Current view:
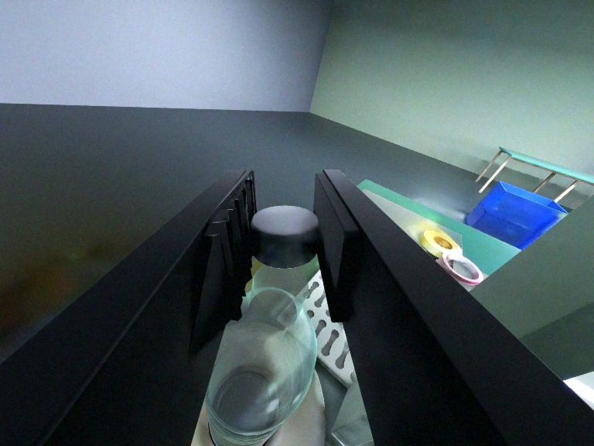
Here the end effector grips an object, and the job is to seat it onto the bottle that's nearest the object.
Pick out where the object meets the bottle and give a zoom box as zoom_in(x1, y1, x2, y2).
zoom_in(200, 200, 370, 370)
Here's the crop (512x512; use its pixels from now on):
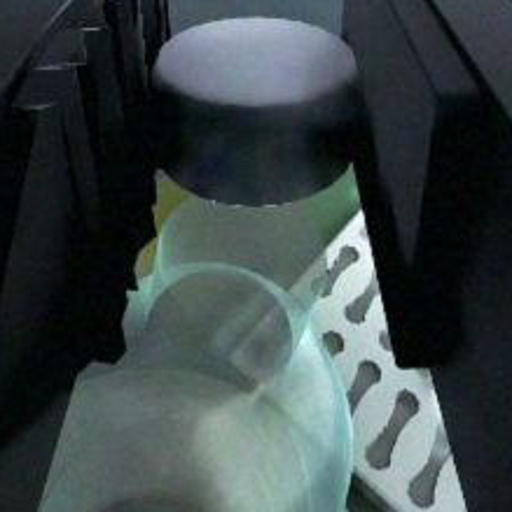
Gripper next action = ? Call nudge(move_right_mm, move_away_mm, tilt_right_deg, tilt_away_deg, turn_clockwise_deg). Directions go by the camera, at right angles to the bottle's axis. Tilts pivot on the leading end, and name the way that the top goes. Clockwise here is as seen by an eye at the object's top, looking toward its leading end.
nudge(2.0, -8.5, 13, -9, 0)
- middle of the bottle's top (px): [244, 251]
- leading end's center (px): [256, 150]
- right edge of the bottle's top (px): [328, 274]
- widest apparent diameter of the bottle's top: 173 px
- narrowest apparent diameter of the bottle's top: 145 px
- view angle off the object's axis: 55.8°
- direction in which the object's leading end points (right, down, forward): [-0.02, 0.89, 0.45]
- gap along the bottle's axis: 10 mm
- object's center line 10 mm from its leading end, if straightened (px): [272, 92]
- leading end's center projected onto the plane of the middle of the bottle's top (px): [243, 198]
